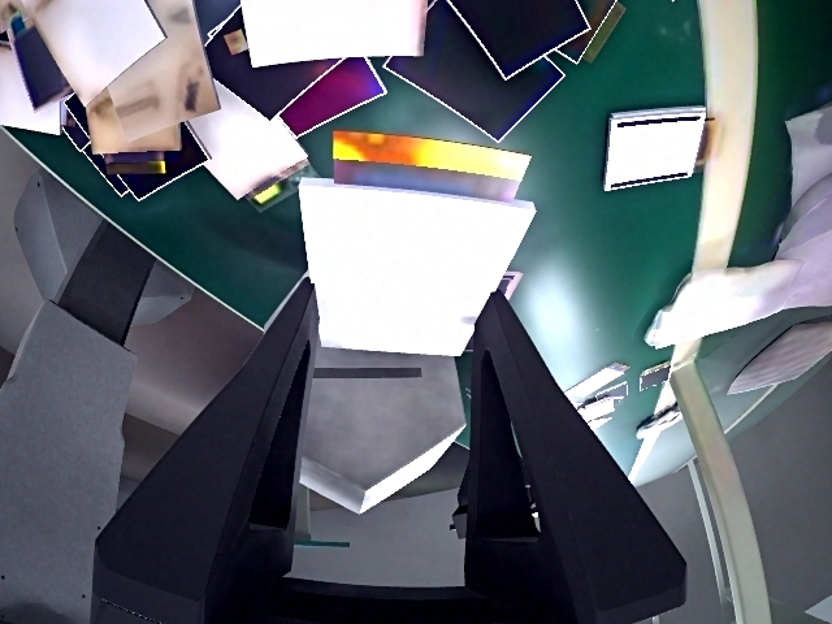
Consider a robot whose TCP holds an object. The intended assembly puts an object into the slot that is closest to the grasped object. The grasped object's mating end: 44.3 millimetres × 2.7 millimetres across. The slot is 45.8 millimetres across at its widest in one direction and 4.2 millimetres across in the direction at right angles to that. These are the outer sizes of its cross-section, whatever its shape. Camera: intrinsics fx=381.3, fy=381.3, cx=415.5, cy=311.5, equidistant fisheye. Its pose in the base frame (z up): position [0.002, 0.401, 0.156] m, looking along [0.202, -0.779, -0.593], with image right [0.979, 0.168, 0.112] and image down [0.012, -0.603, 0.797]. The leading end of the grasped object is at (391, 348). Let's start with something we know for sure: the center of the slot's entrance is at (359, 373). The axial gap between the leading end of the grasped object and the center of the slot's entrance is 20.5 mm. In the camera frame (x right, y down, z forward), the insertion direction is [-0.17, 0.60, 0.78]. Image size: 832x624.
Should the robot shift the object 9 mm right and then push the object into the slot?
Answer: Not yet. That move goes the wrong way. Tilt the object's back end 6 degrees farther from the camera, pivoting on its leading end. Turn it 6 degrees counterclockwise, as seen from its back end. Shift the object 9 mm left. Then guide it straight in.
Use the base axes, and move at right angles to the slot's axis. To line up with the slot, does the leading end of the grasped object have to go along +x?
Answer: No
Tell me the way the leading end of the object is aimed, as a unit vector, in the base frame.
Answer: [0.04, -0.99, -0.10]
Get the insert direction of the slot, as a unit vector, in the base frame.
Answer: [0.00, -1.00, 0.00]
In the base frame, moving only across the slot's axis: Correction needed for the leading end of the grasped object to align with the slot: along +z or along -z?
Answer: -z
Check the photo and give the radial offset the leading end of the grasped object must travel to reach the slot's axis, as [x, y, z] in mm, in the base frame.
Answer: [-9.3, 0.0, -2.1]
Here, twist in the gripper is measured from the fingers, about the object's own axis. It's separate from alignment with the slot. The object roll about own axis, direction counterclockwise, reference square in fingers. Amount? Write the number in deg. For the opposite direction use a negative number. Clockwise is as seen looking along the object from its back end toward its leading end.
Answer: 1
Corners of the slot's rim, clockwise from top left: (296, 367), (420, 367), (422, 377), (295, 378)
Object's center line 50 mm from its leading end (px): (413, 240)
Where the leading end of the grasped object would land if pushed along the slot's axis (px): (385, 378)
